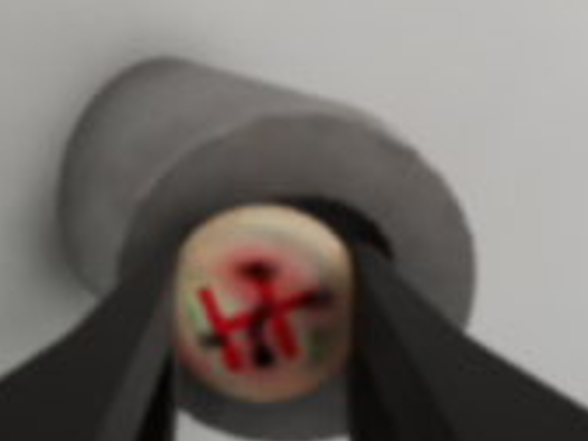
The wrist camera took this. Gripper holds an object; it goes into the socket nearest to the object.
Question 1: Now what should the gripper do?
Tilt the object's tail end 6 degrees away from the camera, pivoting on its leading end. Move the object 5.0 mm right and 2.7 mm away from the camera. Then slide it straight in.

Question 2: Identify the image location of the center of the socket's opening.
[297, 293]

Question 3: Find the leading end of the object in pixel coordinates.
[262, 292]

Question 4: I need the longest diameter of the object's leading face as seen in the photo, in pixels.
184 px

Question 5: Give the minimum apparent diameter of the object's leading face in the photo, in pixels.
172 px

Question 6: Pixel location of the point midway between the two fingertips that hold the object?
[263, 279]

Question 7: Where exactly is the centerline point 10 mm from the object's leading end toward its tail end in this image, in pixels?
[263, 314]

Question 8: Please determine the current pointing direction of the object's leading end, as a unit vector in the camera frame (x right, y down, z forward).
[-0.01, 0.00, 1.00]

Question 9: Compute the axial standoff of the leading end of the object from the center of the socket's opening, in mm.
4.0 mm

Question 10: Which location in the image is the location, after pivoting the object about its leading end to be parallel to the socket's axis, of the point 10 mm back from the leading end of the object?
[265, 321]

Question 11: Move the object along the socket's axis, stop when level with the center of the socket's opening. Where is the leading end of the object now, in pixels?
[261, 282]

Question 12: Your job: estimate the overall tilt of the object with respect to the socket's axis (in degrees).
6 degrees
